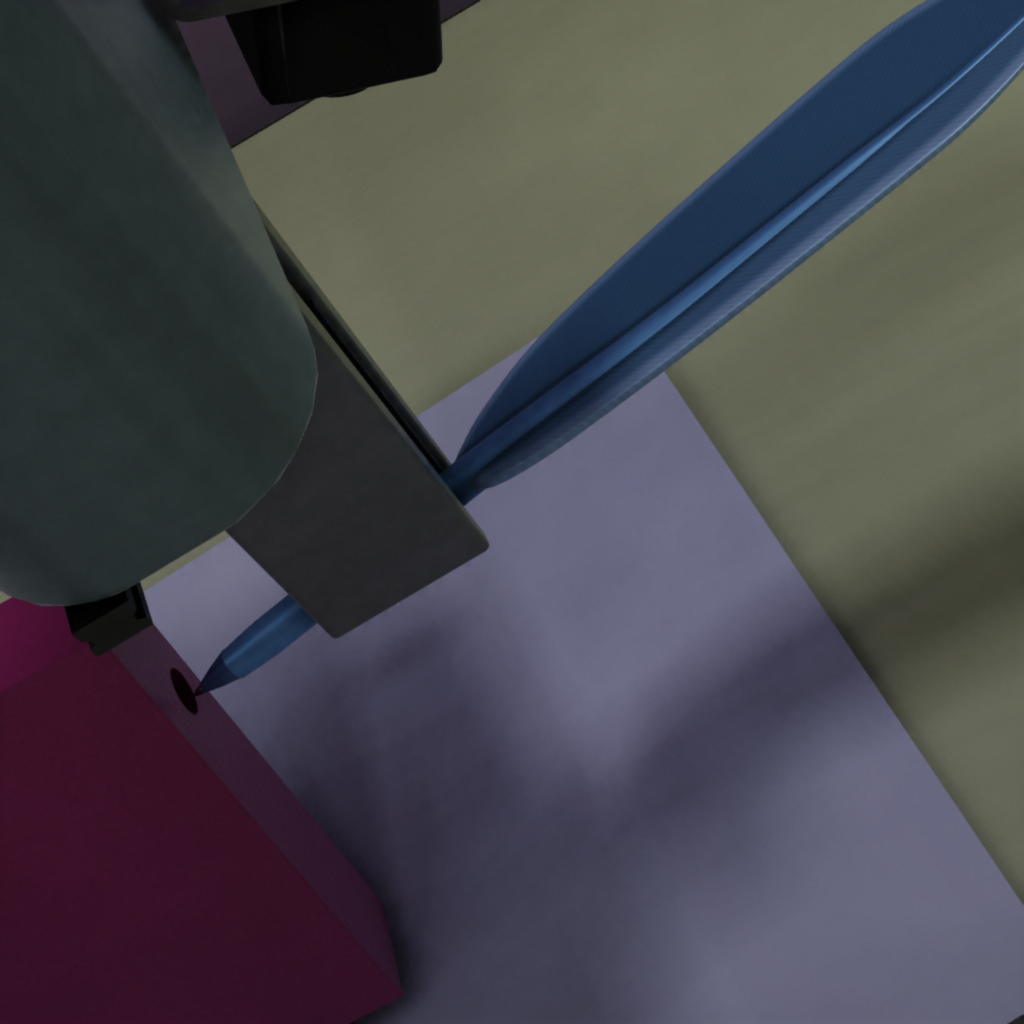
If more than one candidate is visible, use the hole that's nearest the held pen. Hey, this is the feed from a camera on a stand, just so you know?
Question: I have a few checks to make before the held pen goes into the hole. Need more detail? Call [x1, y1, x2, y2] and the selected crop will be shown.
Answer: [60, 530, 340, 810]
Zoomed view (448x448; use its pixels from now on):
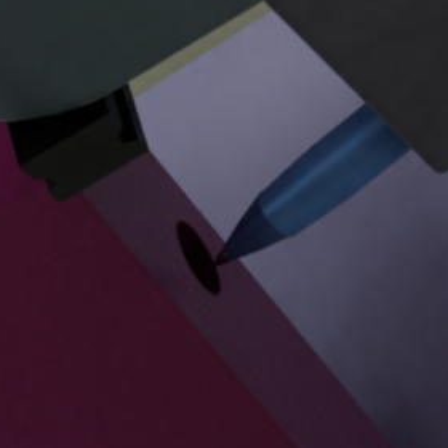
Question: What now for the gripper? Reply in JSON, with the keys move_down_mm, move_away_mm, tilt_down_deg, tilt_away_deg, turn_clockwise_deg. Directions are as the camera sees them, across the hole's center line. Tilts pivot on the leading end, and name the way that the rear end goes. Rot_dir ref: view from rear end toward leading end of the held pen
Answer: {"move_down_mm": -1.5, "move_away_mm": 4.6, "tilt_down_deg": 10, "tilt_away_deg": 7, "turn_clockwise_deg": 0}
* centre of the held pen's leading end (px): x=214, y=264
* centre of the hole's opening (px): x=198, y=257
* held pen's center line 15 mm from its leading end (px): x=319, y=180
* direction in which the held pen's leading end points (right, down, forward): [-0.76, 0.61, 0.22]
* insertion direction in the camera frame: [-0.88, 0.47, 0.11]
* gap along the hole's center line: 2.6 mm
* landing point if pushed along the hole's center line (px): x=194, y=275
